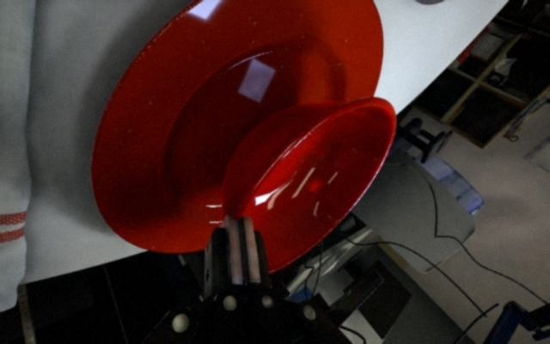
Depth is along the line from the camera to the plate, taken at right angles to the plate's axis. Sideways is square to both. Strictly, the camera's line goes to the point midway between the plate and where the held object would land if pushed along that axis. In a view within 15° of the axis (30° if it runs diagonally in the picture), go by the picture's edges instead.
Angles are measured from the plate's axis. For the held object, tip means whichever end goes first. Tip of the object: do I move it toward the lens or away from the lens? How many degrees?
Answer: Toward the lens, 3.7°
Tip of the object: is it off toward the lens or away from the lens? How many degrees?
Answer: Away from the lens, 3.7°
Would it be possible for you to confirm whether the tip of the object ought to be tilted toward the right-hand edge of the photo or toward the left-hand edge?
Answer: It ought to be tilted toward the right-hand edge.
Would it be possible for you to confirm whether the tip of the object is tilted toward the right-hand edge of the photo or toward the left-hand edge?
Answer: It is tilted toward the left-hand edge.
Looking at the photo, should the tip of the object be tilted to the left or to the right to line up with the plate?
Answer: To the right.
